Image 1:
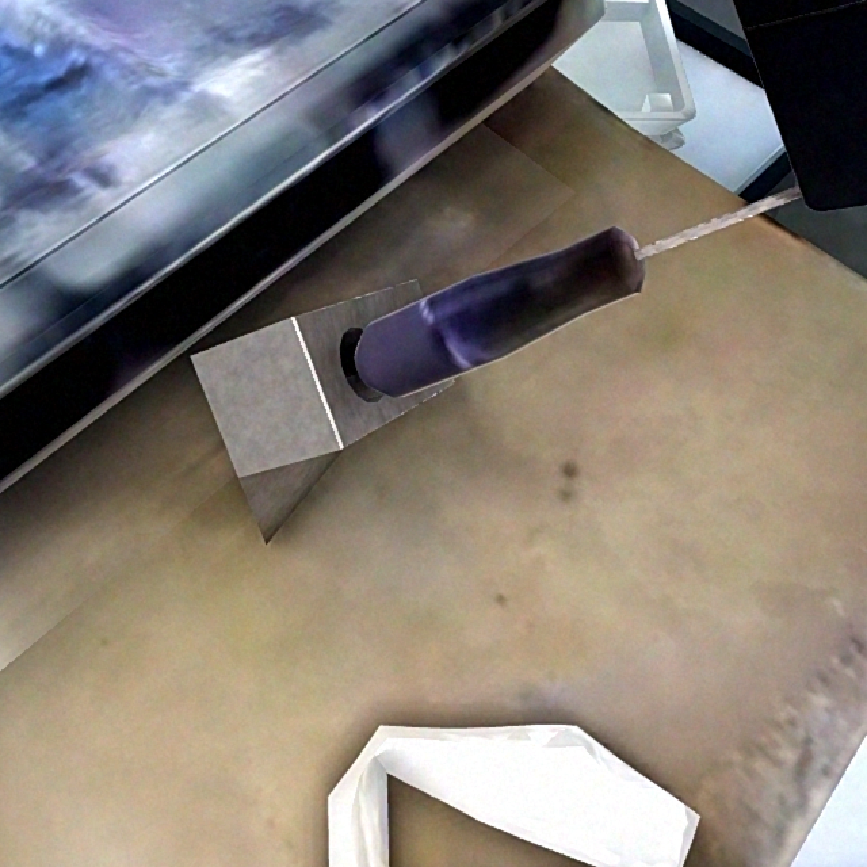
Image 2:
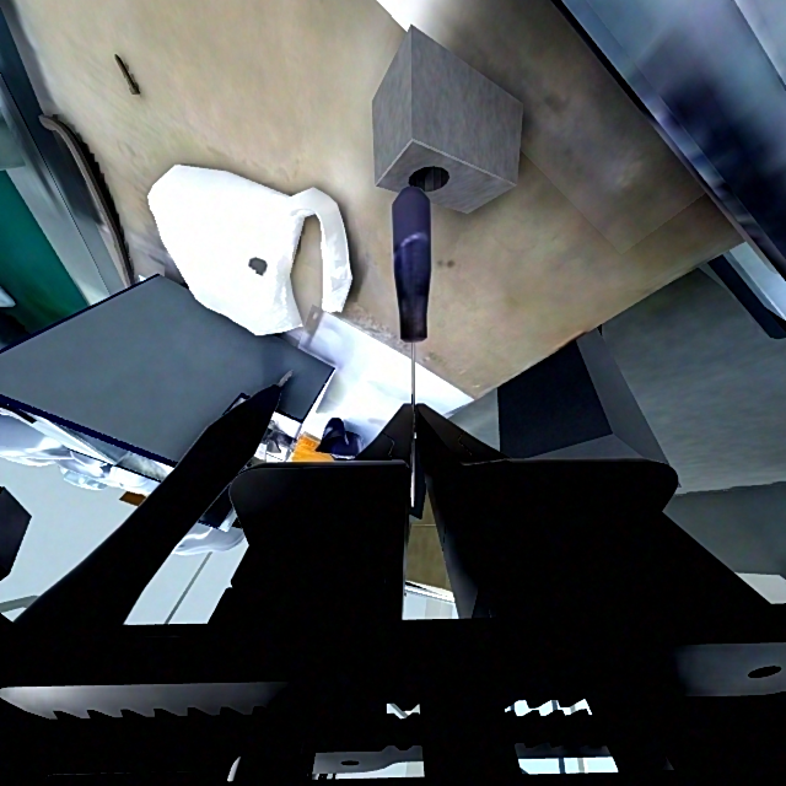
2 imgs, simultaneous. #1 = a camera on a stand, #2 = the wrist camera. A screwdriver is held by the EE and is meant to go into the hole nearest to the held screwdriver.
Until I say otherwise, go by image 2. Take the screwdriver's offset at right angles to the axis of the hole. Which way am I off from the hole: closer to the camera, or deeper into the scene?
Closer to the camera.
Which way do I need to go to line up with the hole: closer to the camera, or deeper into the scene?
Deeper into the scene.
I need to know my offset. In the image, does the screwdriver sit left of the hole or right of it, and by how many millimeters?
Left of it, 7.0 mm
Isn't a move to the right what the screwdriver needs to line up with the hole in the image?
Yes
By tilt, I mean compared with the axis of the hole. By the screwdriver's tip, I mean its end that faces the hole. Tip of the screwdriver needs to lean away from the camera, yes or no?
No
